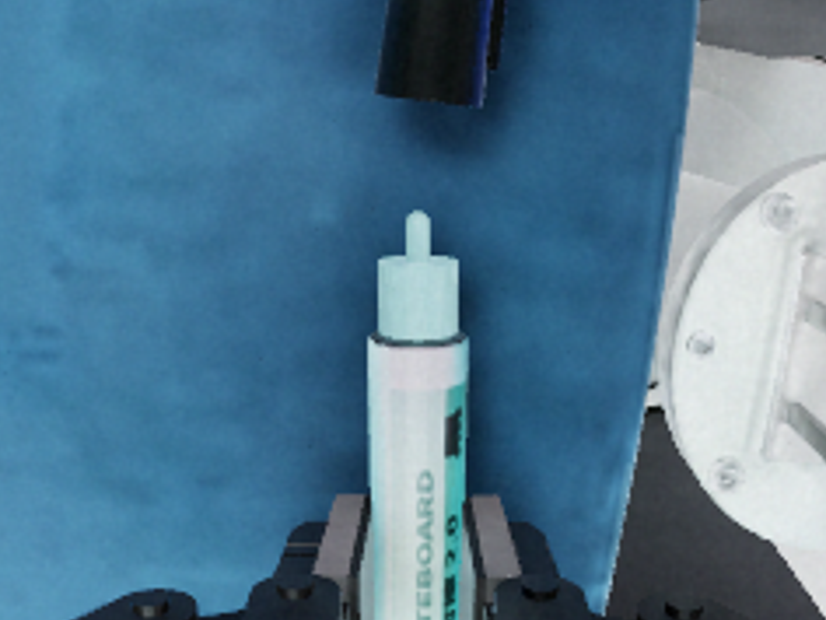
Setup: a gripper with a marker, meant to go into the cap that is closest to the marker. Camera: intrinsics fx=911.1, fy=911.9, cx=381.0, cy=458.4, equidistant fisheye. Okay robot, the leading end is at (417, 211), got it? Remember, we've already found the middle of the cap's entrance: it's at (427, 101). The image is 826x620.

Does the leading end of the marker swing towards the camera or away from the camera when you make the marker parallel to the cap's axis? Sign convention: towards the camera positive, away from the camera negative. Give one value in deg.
1.1
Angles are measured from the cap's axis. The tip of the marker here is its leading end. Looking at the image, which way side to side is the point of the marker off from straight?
Left
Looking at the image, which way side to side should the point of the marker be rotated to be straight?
Right
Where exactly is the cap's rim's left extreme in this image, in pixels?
(381, 96)
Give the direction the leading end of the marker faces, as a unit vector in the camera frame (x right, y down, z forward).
[-0.01, -0.93, -0.36]
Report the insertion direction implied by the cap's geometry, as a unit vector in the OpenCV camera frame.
[0.11, -0.92, -0.38]
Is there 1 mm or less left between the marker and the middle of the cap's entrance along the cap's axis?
no
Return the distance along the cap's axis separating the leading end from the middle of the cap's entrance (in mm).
17.2
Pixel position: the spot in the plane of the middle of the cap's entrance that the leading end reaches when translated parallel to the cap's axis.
(430, 101)
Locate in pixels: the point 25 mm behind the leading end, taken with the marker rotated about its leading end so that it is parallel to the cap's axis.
(399, 364)
